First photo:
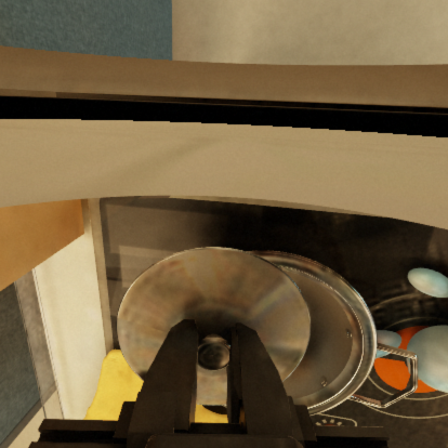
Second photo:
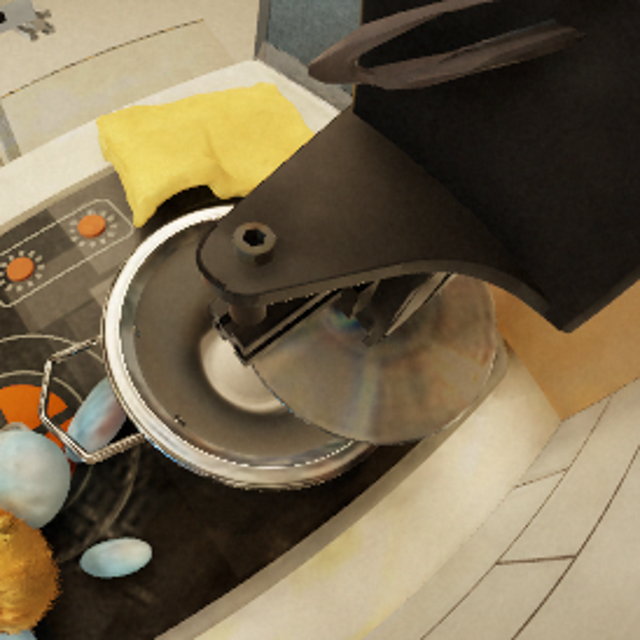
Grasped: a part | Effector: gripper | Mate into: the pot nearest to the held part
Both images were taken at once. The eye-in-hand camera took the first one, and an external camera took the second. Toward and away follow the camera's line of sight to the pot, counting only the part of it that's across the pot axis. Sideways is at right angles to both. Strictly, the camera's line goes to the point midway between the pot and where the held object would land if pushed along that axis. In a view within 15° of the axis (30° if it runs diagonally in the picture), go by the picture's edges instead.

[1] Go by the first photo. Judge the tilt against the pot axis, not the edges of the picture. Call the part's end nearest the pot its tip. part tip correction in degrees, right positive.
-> 10
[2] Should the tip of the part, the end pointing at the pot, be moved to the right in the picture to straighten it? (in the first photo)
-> Yes
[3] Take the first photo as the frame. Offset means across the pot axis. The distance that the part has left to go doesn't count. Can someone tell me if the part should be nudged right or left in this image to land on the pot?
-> It should be nudged right.
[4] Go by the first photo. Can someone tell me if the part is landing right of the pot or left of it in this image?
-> It's landing left of it.
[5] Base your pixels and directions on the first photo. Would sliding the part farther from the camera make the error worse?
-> No
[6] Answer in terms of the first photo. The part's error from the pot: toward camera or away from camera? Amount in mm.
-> Toward camera, 17.6 mm.
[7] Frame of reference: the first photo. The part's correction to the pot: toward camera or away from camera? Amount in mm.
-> Away from camera, 17.6 mm.
